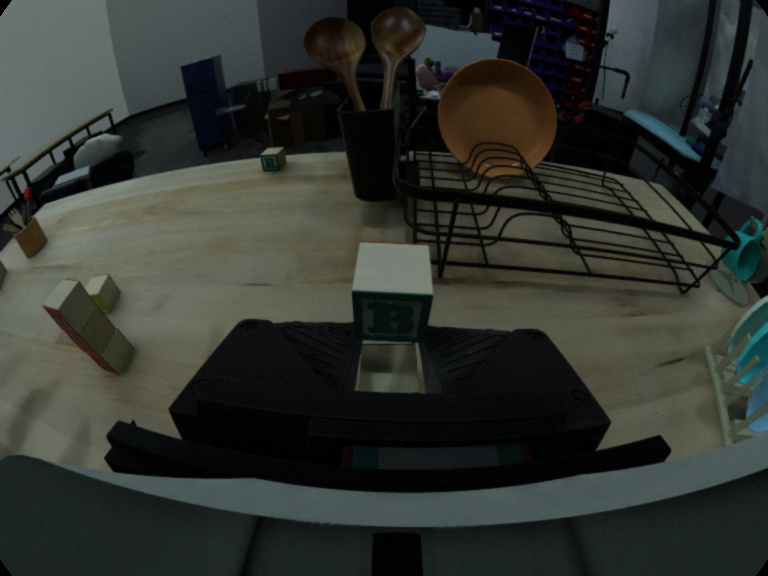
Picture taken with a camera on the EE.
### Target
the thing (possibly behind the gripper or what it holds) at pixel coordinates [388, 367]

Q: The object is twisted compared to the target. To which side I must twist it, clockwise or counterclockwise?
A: Counterclockwise
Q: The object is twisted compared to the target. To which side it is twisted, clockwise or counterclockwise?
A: Clockwise
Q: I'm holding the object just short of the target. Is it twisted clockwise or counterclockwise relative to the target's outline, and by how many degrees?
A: Clockwise, 3 degrees.
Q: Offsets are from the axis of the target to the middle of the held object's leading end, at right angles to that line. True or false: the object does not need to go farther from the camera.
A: True
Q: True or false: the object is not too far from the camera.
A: False
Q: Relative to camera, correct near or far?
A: Near
